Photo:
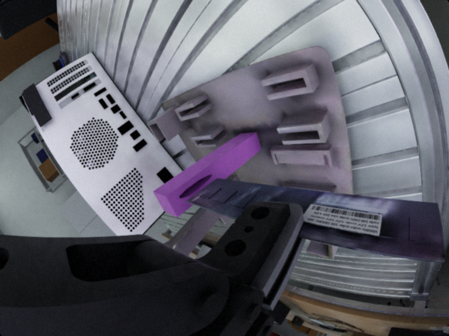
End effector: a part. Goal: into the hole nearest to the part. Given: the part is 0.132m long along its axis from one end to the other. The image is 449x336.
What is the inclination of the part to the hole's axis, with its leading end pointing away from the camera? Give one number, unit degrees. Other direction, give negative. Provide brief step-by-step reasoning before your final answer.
If it were straight, the part would be seen about 39° from end-on
It's seen about 38° from end-on
Its tail end leans 39 - 38 = 1° toward the camera, so its leading end points away from the camera
Answer: 1
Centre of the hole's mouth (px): [196, 185]
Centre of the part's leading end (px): [202, 189]
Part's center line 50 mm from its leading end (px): [264, 203]
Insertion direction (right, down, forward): [-0.69, -0.05, 0.72]
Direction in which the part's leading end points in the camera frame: [-0.69, -0.06, 0.72]
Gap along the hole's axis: 7.7 mm
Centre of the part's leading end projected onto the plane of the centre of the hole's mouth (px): [196, 188]
